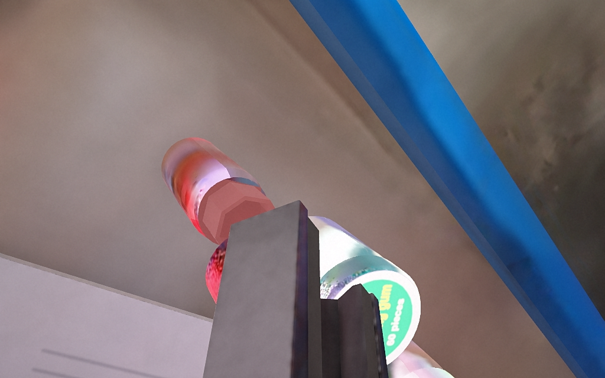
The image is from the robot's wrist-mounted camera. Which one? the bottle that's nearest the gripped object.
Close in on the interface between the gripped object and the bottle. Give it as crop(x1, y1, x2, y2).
crop(110, 140, 310, 340)
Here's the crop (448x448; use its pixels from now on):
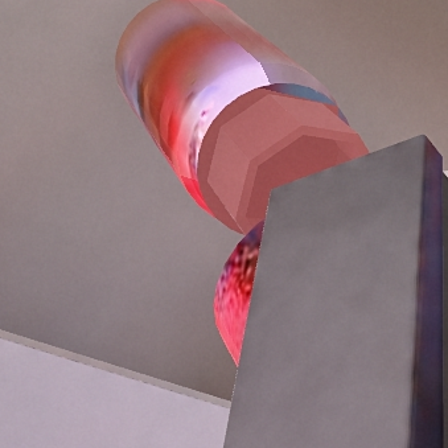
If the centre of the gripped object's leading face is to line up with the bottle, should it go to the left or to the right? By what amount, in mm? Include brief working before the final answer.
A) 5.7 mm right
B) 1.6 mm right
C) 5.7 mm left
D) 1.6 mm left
Leading end at [316, 281], bottle at [312, 199]
Gap along the axis ≈ 18.5 mm
Pushed straight on, it lands at [276, 232]
Its miss has a component of 37.0 px to the left
Scale that way ≈ 6.52 px/mm
Offset = 37.0 / 6.52 = 5.7 mm
Answer: A
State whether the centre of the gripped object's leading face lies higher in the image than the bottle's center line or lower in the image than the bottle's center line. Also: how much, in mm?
Lower, 4.3 mm
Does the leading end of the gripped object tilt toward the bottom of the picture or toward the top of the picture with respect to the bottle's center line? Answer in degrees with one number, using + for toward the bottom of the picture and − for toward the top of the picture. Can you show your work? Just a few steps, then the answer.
Leading end at [316, 281]
10 mm back along its center line: [345, 324]
If it were straight, that would be at [340, 312]
The difference has a component of 14.3 px toward the bottom of the picture
At about 7.01 px/mm, that's 14.3 / 7.01 = 2.0 mm
Its rear end leans asin(2.0 / 10) = 12° that way, so its leading end points toward the top of the picture
Answer: -12
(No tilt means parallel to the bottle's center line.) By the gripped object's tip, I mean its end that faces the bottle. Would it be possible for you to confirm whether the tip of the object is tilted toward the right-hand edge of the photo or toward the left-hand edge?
It is tilted toward the left-hand edge.
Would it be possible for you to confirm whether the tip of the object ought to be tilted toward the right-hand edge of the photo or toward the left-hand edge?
It ought to be tilted toward the right-hand edge.
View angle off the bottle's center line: 27°
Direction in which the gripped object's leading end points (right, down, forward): [-0.45, -0.45, 0.77]
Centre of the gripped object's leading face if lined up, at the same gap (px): [354, 245]
